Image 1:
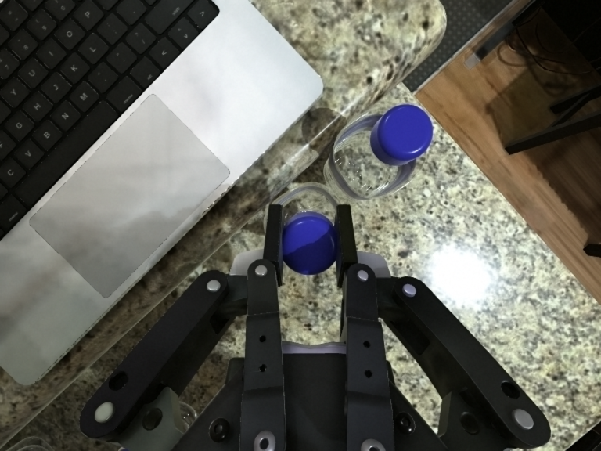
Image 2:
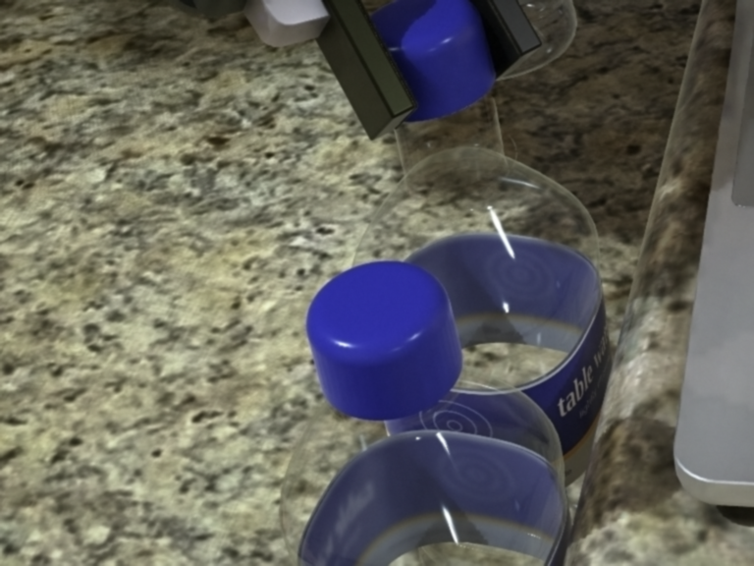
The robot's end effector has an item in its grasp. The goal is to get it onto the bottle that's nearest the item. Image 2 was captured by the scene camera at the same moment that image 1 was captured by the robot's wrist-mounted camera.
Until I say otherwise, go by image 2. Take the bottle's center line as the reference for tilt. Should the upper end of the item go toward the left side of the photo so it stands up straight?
No
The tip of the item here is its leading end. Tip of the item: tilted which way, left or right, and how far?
3° to the right
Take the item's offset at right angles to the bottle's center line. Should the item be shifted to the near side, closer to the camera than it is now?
Yes
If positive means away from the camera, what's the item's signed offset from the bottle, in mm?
+4 mm
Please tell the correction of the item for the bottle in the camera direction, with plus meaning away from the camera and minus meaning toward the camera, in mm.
-4 mm
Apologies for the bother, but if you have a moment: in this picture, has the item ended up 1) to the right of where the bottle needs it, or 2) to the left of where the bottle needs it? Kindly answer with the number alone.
2
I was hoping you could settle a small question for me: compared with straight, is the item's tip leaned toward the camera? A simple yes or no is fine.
Yes
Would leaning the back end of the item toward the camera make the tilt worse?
No
